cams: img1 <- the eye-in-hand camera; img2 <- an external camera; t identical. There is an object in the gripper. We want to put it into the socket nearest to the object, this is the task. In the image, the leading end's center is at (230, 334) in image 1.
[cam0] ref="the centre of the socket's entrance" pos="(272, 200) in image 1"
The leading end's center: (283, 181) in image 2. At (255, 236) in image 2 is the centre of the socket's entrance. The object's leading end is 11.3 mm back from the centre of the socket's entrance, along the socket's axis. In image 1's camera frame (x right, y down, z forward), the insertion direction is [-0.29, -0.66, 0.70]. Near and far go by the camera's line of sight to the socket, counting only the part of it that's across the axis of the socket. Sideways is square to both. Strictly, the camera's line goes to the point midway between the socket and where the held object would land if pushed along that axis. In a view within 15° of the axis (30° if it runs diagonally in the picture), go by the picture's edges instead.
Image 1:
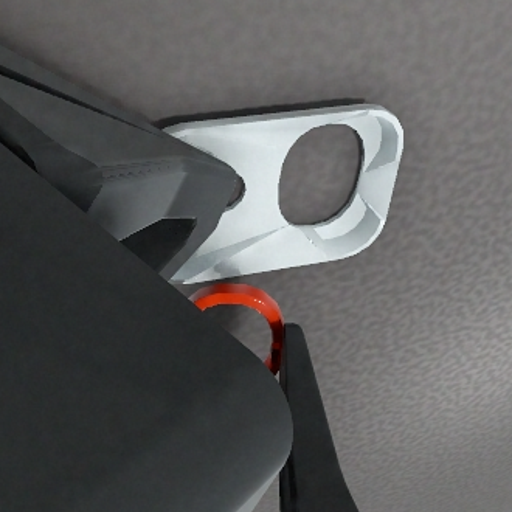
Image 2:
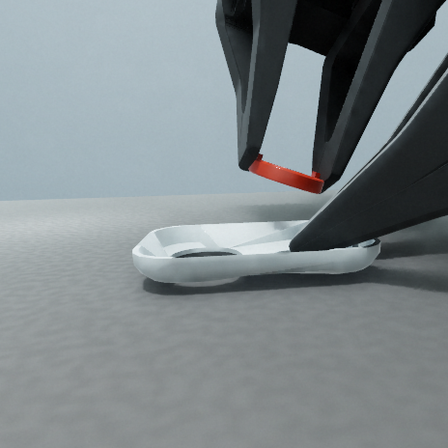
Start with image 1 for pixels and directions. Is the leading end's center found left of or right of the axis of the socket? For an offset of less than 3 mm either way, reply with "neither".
left

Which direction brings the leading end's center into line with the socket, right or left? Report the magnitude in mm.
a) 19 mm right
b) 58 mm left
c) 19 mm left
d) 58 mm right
a

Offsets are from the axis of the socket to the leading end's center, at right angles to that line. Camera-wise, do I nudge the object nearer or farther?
nearer

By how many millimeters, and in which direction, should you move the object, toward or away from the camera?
18 mm toward the camera

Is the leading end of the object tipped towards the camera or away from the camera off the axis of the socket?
away

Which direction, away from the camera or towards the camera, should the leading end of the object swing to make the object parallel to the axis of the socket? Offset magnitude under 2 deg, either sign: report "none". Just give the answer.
towards

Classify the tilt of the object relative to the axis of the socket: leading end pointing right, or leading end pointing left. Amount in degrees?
16 deg right

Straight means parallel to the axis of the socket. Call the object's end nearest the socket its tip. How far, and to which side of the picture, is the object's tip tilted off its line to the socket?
16° to the right
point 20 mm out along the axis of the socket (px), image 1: (308, 263)
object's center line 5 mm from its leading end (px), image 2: (288, 165)
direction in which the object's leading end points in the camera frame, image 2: [-0.30, 0.92, 0.27]
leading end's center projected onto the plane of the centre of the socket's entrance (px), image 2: (283, 219)
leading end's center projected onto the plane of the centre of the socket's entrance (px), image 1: (216, 298)
